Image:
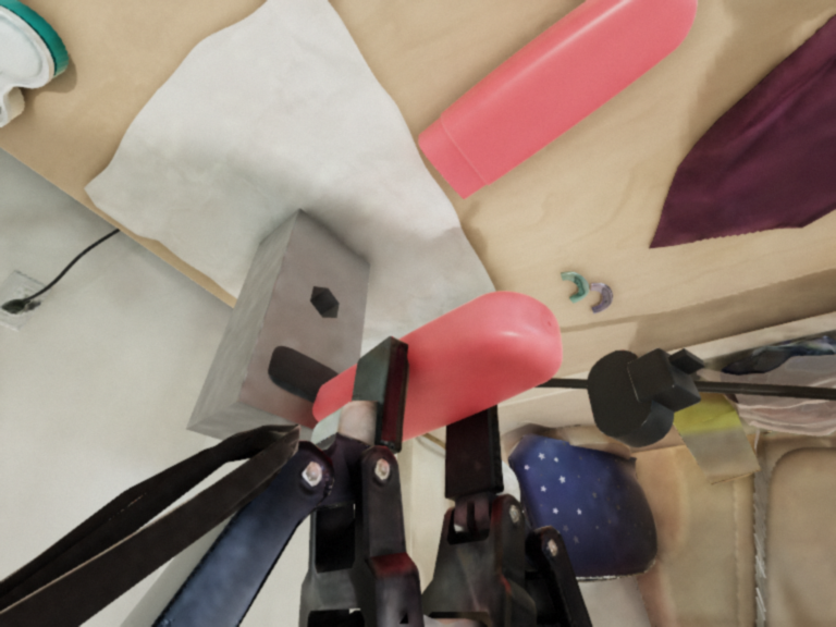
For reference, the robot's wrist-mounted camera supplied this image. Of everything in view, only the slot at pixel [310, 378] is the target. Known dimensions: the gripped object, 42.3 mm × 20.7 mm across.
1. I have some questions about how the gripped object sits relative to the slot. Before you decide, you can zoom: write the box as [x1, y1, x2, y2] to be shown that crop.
[150, 110, 600, 560]
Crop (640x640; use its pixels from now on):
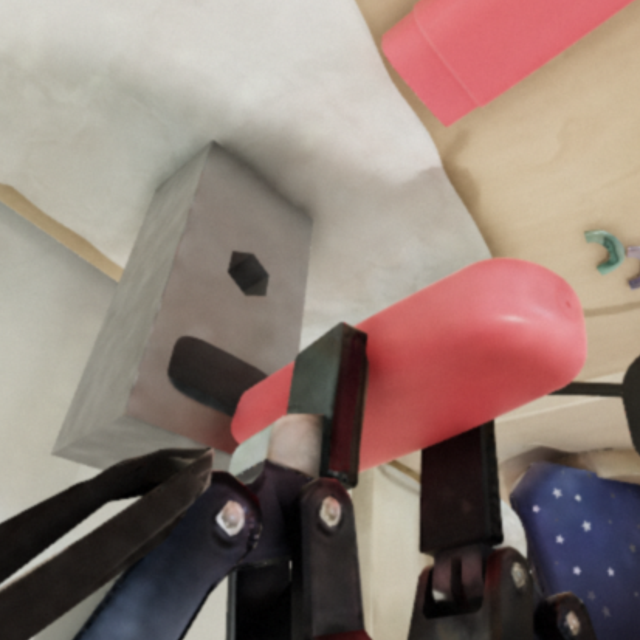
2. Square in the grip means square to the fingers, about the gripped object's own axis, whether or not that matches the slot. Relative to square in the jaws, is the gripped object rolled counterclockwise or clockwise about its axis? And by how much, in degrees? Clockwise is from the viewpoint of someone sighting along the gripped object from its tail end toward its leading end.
Clockwise, 4 degrees
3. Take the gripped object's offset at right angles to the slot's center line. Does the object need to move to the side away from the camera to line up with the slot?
No
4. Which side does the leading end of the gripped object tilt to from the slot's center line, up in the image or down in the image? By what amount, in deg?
Down, 4 degrees
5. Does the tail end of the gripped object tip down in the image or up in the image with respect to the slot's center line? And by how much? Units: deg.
Up, 4 degrees
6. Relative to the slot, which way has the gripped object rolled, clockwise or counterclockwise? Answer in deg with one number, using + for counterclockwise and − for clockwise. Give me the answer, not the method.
-7
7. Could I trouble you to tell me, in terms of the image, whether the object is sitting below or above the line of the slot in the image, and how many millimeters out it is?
Below, 24.8 mm
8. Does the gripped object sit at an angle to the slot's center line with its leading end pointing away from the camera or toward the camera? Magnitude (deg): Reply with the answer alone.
Away, 12 degrees
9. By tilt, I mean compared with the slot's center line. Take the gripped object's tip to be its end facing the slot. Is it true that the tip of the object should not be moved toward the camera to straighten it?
No
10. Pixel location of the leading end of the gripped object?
(291, 436)
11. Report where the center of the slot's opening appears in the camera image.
(227, 382)
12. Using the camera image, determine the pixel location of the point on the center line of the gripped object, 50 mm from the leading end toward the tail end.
(390, 388)
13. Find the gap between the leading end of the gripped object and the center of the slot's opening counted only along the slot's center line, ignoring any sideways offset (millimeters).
11.7 mm
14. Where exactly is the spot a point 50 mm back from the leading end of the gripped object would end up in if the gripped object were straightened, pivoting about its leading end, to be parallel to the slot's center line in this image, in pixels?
(414, 388)
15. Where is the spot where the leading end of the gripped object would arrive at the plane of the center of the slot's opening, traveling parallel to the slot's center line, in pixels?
(267, 446)
